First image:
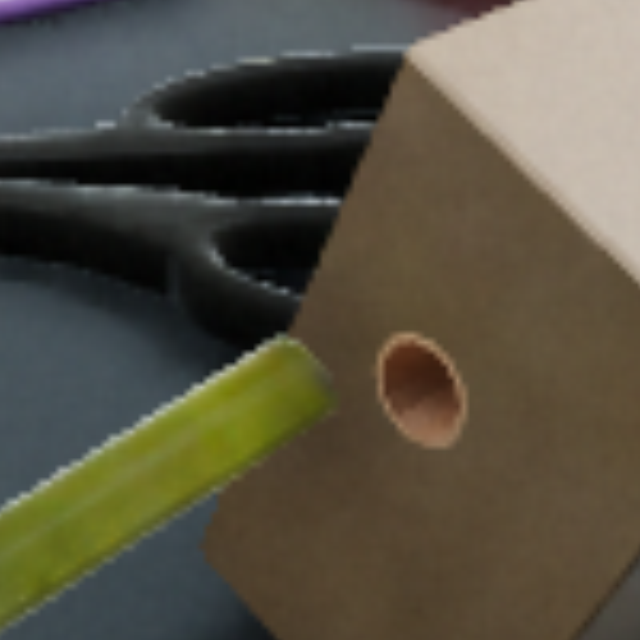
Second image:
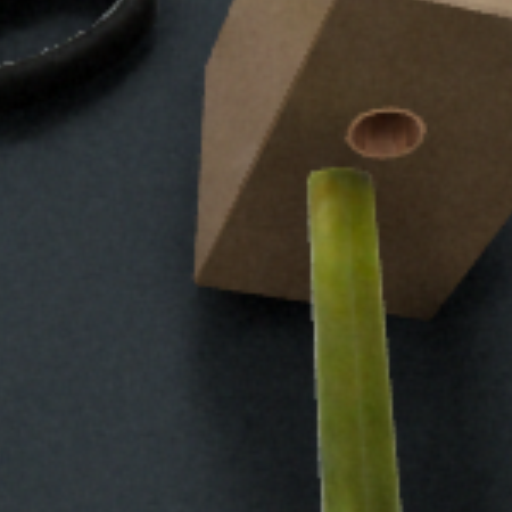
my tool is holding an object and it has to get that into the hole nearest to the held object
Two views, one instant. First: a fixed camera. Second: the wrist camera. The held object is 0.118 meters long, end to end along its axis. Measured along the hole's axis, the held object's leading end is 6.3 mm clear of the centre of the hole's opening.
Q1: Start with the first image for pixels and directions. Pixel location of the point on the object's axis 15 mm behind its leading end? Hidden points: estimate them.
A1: [172, 463]

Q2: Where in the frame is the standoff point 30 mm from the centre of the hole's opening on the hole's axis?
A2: [136, 548]

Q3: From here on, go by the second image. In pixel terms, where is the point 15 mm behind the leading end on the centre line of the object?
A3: [346, 303]

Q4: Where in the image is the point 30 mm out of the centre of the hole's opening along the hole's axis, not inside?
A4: [411, 384]

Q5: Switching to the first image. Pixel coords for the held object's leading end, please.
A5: [312, 370]

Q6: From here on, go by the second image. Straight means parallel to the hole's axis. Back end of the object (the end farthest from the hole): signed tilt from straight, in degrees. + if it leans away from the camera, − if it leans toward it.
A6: 7°

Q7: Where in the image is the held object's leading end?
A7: [339, 172]

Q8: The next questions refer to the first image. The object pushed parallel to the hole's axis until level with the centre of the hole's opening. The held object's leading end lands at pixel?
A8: [368, 341]

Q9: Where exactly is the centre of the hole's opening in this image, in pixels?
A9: [420, 391]

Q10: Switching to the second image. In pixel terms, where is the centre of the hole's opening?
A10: [385, 133]

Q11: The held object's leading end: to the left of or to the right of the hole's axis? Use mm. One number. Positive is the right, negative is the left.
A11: -5.9

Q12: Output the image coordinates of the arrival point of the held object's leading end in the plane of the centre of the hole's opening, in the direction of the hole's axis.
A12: [336, 126]

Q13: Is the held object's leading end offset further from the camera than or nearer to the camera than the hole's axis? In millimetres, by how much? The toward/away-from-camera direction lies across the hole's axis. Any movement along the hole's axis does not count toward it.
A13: 2.0 mm nearer

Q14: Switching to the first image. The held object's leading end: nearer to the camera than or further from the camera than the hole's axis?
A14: further
